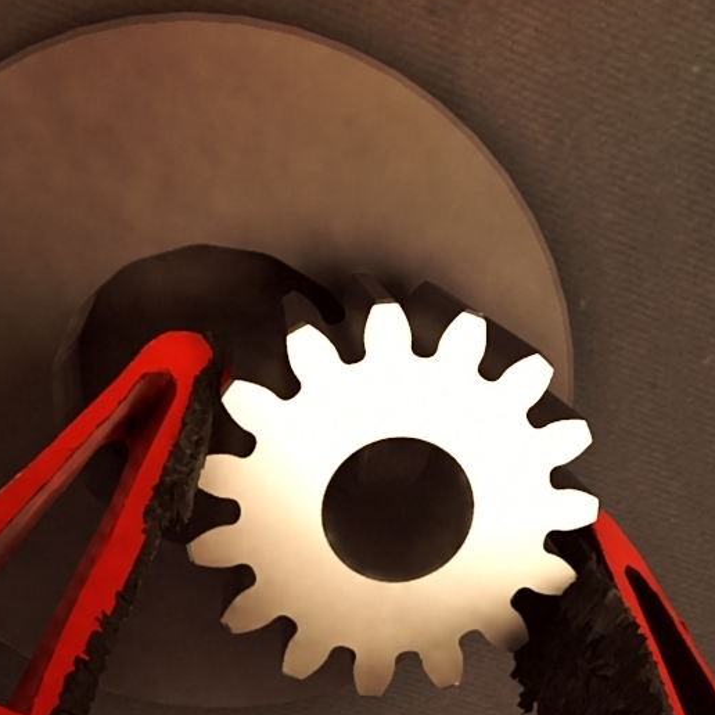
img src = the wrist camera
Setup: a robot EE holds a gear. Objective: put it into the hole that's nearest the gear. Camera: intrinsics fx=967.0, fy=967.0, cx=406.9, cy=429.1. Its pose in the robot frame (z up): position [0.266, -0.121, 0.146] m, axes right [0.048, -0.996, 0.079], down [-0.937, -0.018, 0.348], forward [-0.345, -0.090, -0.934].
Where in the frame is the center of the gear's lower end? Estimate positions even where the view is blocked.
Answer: (371, 442)
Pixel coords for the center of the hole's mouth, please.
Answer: (217, 406)
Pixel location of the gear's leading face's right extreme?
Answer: (533, 455)
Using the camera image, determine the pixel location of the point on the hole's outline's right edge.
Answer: (378, 422)
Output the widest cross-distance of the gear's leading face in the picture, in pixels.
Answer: 336 px
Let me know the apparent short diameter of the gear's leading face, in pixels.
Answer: 321 px
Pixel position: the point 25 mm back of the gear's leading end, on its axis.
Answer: (398, 509)
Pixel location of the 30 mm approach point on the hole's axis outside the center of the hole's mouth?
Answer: (188, 498)
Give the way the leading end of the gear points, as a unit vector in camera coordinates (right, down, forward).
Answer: [-0.14, -0.26, 0.96]
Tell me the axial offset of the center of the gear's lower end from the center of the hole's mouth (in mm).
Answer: 13 mm
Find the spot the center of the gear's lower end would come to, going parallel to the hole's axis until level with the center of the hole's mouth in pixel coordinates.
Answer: (367, 409)
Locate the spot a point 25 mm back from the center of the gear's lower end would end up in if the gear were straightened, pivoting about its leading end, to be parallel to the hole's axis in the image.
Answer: (382, 531)
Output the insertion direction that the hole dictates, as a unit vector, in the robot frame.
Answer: [0.00, 0.00, -1.00]
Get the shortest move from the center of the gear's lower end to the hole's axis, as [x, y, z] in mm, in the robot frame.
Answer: [0.1, 20.3, 0.0]
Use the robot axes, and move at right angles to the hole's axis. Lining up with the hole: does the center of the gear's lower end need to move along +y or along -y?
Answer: +y
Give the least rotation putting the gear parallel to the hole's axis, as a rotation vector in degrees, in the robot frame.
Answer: [-4, -5, 0]
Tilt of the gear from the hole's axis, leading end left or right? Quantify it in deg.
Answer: left, 3°
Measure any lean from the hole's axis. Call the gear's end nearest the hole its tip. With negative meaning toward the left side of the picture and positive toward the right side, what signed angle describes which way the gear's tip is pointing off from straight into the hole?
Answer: -3°
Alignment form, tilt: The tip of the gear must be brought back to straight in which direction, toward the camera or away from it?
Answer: The tip must be brought back 6° toward the camera.
